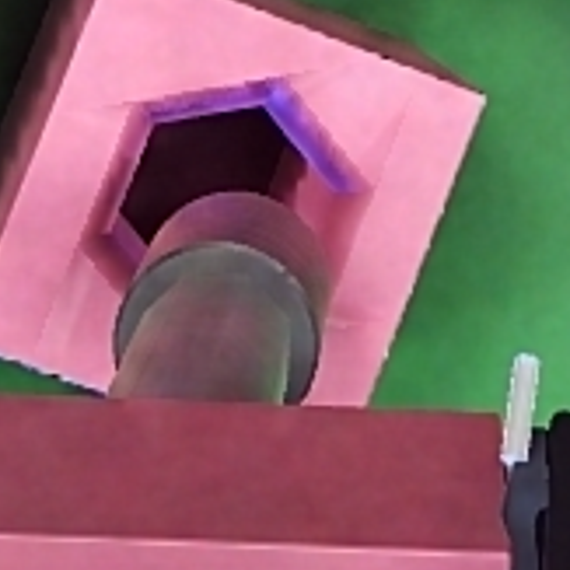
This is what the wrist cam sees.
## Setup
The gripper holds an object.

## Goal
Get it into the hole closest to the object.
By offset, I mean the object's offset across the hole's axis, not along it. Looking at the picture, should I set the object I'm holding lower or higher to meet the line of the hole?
higher

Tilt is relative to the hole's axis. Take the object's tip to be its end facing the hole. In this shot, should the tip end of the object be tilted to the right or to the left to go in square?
It should be tilted to the left.

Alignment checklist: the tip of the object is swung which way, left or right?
right
